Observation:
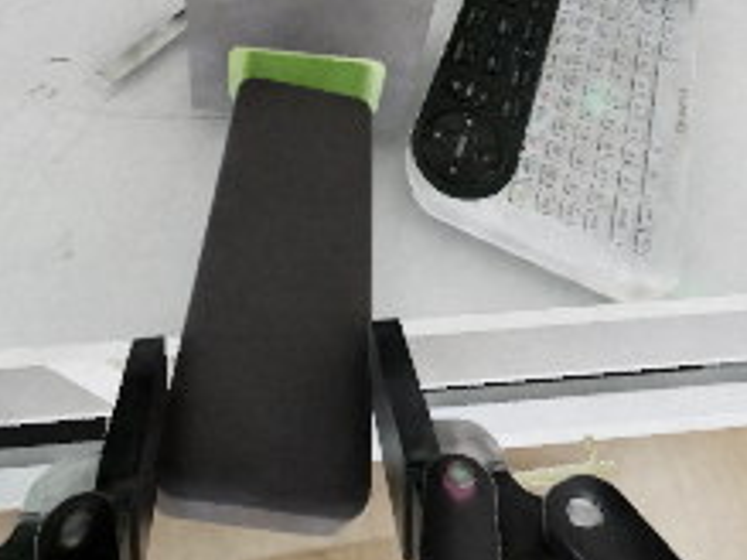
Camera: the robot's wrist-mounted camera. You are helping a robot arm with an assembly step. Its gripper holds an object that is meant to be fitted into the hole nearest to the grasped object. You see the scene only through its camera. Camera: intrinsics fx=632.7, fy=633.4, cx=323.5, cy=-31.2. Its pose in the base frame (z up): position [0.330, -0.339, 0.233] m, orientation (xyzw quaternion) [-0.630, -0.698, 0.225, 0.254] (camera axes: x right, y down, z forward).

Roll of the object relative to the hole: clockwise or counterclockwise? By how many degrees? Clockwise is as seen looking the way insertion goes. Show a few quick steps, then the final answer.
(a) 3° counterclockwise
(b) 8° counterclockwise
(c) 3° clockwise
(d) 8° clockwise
Across its leading end, its midline runs from (243, 92) to (360, 116)
Matched to the hole, that would run from (242, 98) to (361, 110)
So it's rolled about 8° clockwise
=> d
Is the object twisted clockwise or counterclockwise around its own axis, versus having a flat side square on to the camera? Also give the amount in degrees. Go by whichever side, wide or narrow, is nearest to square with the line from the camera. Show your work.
Across its leading end, its midline runs from (243, 92) to (360, 116)
Square to the camera, that would run from (242, 97) to (361, 111)
So it's rolled about 8° clockwise
=> 8° clockwise
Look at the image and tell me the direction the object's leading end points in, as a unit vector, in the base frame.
[-0.98, 0.00, -0.22]
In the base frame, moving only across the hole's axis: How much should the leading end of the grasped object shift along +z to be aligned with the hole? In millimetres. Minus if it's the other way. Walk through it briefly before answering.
Move right ≈ 0.3 mm, along [0.00, 1.00, -0.01]
Move farther from the camera ≈ -4.6 mm, along [0.22, -0.01, -0.98]
z: 0.3 × -0.01 + -4.6 × -0.98 = 4.5 mm
=> 4.5
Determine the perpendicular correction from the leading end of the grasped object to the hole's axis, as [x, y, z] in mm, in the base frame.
[-1.0, 0.3, 4.5]
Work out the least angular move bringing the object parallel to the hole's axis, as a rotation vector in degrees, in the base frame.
[0, 0, 0]
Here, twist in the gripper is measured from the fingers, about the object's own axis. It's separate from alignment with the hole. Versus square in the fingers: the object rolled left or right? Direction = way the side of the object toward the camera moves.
Right
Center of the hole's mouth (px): (305, 82)
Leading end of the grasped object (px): (302, 104)
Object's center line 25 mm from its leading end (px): (294, 167)
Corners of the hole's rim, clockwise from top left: (238, 49), (376, 64), (367, 112), (238, 99)
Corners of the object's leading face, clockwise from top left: (248, 70), (368, 95), (351, 135), (238, 112)
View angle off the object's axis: 50°
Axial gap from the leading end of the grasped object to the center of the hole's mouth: 5.9 mm
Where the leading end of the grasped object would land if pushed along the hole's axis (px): (303, 91)
